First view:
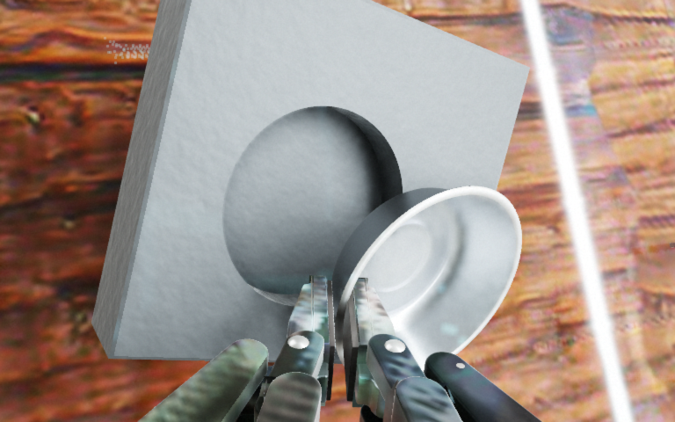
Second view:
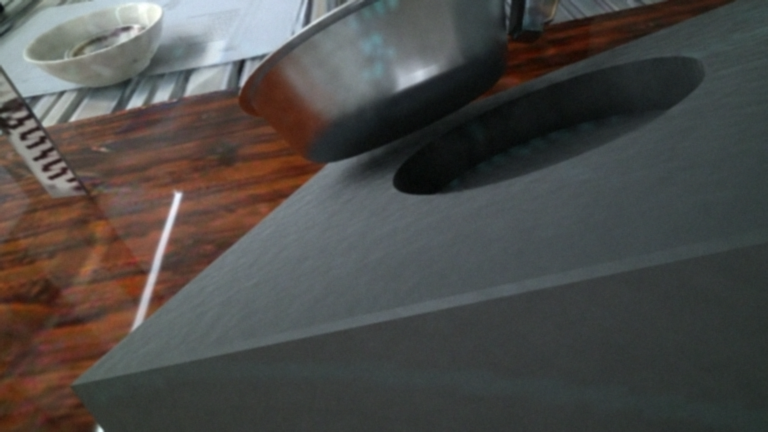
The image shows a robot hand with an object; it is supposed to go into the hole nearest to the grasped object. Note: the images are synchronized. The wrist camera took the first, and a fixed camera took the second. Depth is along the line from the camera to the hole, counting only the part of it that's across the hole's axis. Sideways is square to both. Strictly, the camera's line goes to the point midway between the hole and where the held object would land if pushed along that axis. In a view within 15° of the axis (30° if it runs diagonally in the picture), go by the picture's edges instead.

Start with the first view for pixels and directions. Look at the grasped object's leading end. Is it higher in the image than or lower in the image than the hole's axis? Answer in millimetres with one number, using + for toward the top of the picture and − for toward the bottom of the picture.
-4.4
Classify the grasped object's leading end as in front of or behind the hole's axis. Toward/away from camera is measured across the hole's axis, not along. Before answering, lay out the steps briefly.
The first view: leading end at (397, 258), hole at (319, 209)
The second view: leading end at (408, 124), hole at (531, 121)
Let g be the gap along the axis, d the offset away from the first view's camera, and s the offset downward in the first view
s ≈ 4.4 mm
In the first view it looks 31.9 mm out along the axis: 0.53 g + 0.85 d - 0.02 s = 31.9
In the second view it looks 11.0 mm out along the axis: 0.97 g + 0.08 d + 0.22 s = 11.0
Solving: g = 7.6 mm, d = 32.9 mm
=> behind
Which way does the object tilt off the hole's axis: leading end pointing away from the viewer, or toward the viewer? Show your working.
Leading end at (397, 258)
20 mm back along its center line: (432, 289)
If it were straight, that would be at (433, 275)
The difference has a component of 6.9 px away from the viewer
At about 2.23 px/mm, that's 6.9 / 2.23 = 3.1 mm
Its rear end leans asin(3.1 / 20) = 9° that way, so its leading end points toward the viewer
=> toward
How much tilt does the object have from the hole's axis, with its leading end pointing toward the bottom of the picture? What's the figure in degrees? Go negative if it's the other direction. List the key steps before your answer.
Leading end at (397, 258)
20 mm back along its center line: (432, 289)
If it were straight, that would be at (433, 275)
The difference has a component of 13.5 px toward the bottom of the picture
At about 3.06 px/mm, that's 13.5 / 3.06 = 4.4 mm
Its rear end leans asin(4.4 / 20) = 13° that way, so its leading end points toward the top of the picture
=> -13
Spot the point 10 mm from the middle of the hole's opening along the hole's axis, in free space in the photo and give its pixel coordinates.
(335, 215)
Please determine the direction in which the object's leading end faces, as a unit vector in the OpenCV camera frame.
[-0.51, -0.46, 0.72]
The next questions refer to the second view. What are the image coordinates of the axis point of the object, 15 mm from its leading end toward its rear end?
(385, 72)
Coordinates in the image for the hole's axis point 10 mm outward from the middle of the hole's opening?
(516, 79)
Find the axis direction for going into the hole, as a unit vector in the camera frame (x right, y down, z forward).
[0.41, 0.87, 0.28]
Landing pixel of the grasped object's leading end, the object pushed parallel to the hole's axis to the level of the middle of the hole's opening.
(420, 150)
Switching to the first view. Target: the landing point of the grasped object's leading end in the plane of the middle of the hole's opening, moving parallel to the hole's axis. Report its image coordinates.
(385, 252)
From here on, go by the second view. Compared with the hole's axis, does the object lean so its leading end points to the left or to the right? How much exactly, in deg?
right, 2°
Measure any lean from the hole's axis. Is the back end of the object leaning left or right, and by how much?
Left, 2°
